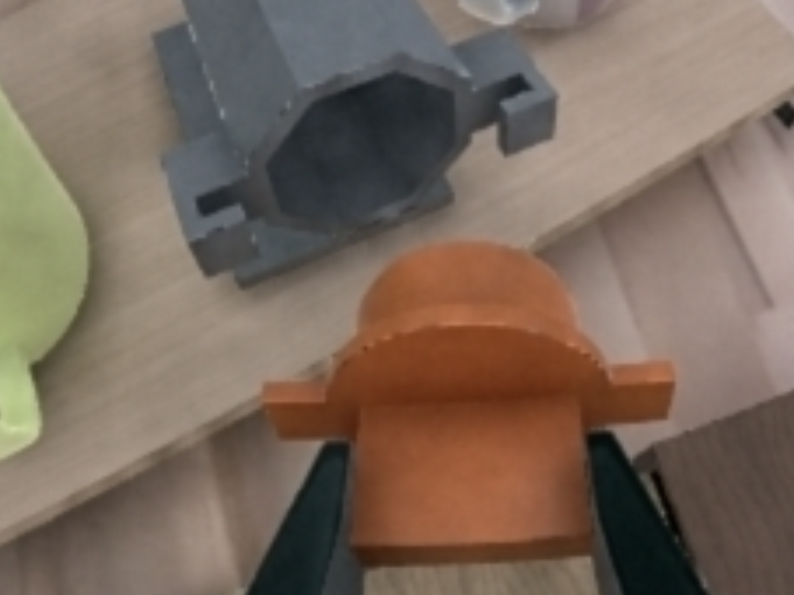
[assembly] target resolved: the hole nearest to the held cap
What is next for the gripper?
Swing the held cap's tail end 21° right and 20° farther from the camera, pivoting on its leading end. Move the held cap 0.002 m left and 0.001 m closer to the camera. Then slide it straight in.
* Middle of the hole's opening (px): (366, 154)
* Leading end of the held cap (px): (466, 312)
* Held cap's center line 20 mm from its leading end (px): (469, 406)
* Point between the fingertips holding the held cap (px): (470, 455)
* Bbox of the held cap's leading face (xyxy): [363, 237, 570, 373]
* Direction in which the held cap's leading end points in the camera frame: [-0.05, -0.63, 0.78]
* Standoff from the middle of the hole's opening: 0.041 m
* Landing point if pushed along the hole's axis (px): (376, 151)
